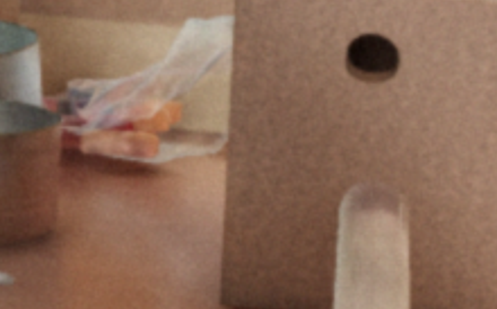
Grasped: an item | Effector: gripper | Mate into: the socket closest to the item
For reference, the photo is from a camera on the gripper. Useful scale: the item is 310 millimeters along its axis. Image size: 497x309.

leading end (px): x=373, y=203
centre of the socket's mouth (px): x=372, y=59
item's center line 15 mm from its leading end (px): x=372, y=247
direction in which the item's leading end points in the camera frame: [-0.06, -0.59, 0.81]
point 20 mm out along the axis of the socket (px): x=370, y=70

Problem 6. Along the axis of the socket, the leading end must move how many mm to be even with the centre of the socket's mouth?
Unclear when looking along the axis: about 129 to 175 mm. A look from the side would help.
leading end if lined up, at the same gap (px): x=356, y=176
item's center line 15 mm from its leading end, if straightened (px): x=372, y=222
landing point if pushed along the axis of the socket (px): x=383, y=78

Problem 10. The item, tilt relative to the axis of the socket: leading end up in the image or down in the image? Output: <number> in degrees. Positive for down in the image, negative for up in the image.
-17

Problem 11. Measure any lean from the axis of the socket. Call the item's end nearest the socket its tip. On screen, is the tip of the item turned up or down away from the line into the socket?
up

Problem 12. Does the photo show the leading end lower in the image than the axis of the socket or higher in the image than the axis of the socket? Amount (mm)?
4.6 mm lower

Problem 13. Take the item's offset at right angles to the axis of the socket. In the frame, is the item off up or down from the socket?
down
